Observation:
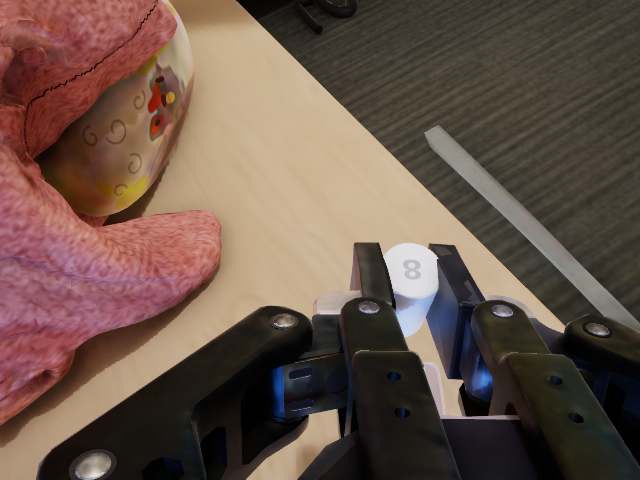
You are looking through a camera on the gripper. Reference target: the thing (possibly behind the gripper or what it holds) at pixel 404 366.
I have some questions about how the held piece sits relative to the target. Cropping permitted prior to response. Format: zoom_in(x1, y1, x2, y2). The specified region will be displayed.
zoom_in(280, 180, 490, 390)
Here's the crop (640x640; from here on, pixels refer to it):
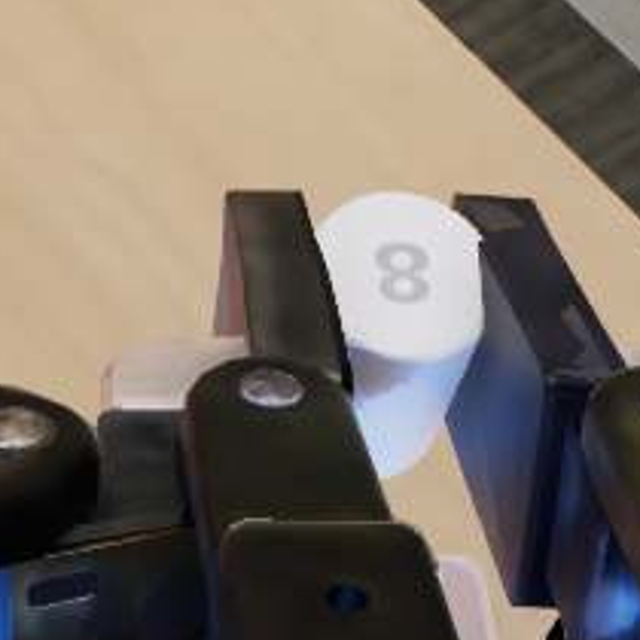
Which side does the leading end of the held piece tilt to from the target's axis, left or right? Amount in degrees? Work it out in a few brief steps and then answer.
Leading end at [353, 398]
20 mm back along its center line: [387, 311]
If it were straight, that would be at [341, 296]
The difference has a component of 44.3 px right
At about 11.0 px/mm, that's 44.3 / 11.0 = 4.0 mm
Its upper end leans asin(4.0 / 20) = 12° that way, so its leading end points left
So: 12° left
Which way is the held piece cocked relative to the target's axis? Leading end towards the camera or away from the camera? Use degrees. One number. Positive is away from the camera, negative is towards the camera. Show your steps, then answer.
Leading end at [353, 398]
20 mm back along its center line: [387, 311]
If it were straight, that would be at [341, 296]
The difference has a component of 16.8 px towards the camera
At about 9.38 px/mm, that's 16.8 / 9.38 = 1.8 mm
Its upper end leans asin(1.8 / 20) = 5° that way, so its leading end points away from the camera
So: +5
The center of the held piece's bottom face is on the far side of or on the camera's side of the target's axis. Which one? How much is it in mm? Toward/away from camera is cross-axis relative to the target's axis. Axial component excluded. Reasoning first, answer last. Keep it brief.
Leading end at [353, 398], target at [379, 568]
Gap along the axis ≈ 31.9 mm
Pushed straight on, it lands at [369, 528]
Its miss has a component of 40.3 px away from the camera
Scale that way ≈ 8.18 px/mm
Offset = 40.3 / 8.18 = 4.9 mm
So: 4.9 mm to the far side
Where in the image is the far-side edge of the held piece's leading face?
[346, 319]
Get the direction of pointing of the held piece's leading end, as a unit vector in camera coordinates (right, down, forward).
[-0.04, 0.51, 0.86]
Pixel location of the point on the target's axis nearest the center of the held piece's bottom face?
[365, 442]
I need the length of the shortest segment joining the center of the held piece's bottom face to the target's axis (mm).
5.0
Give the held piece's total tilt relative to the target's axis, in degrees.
13
